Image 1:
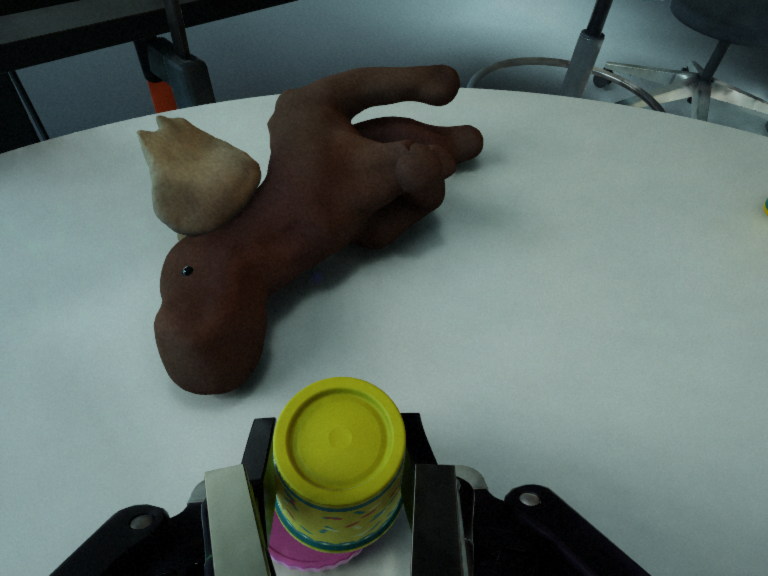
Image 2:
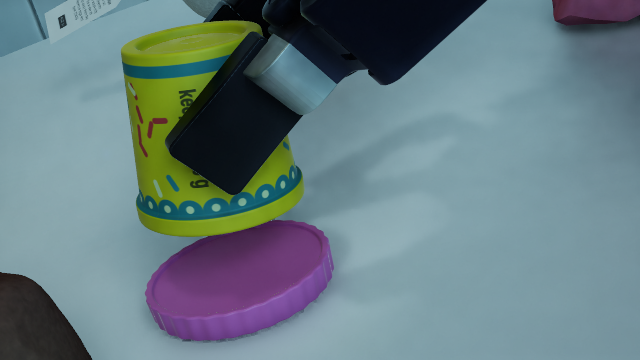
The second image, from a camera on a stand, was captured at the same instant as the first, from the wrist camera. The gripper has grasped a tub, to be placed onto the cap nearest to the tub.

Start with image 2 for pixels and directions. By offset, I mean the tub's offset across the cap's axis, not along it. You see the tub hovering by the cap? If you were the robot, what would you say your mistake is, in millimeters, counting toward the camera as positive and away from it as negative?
-8.9 mm
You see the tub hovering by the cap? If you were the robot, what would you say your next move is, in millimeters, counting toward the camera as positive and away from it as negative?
+8.9 mm
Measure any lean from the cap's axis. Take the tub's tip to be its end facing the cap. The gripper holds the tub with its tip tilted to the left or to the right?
The tip is tilted to the left.
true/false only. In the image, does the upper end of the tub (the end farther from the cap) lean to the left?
false
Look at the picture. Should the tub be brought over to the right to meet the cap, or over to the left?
left
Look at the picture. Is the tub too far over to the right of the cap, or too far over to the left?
right
